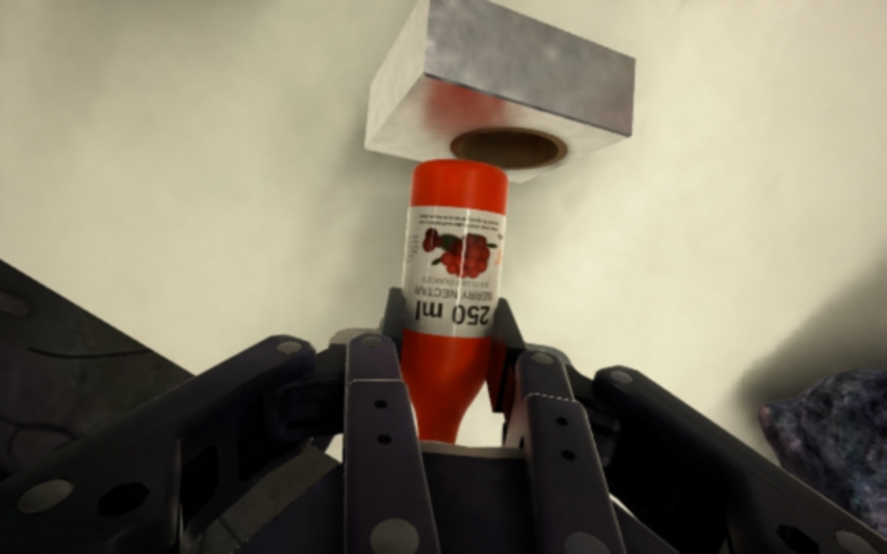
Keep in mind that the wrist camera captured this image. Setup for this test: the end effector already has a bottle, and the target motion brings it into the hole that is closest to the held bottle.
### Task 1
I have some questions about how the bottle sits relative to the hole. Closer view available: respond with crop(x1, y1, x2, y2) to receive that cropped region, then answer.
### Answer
crop(230, 30, 720, 520)
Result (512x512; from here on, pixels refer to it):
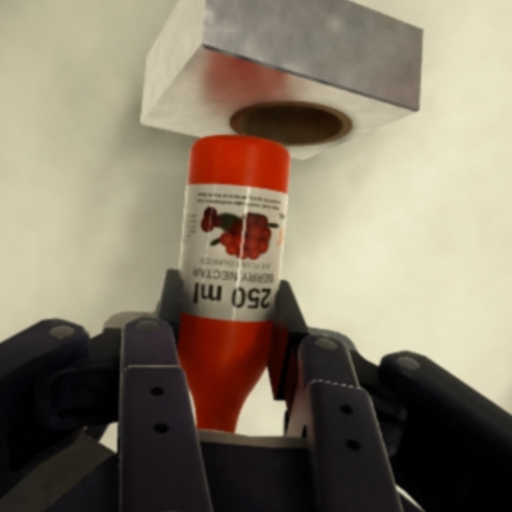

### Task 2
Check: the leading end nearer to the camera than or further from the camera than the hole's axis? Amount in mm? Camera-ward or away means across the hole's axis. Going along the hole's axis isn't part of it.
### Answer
Nearer, 4.3 mm

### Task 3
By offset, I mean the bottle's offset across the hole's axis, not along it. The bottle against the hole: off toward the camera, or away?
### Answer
toward the camera
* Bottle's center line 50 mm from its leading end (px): (227, 302)

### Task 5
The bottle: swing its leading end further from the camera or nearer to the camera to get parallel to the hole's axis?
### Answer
Further

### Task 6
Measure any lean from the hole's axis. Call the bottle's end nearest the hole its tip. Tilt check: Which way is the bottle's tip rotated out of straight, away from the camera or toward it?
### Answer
The tip is rotated 6° toward the camera.
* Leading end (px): (241, 144)
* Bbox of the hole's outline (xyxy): [238, 105, 342, 143]
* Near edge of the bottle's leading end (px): (239, 132)

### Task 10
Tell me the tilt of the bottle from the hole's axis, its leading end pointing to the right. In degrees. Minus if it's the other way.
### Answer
1
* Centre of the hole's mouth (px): (289, 126)
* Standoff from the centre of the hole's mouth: 8.3 mm
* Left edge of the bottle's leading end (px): (193, 141)
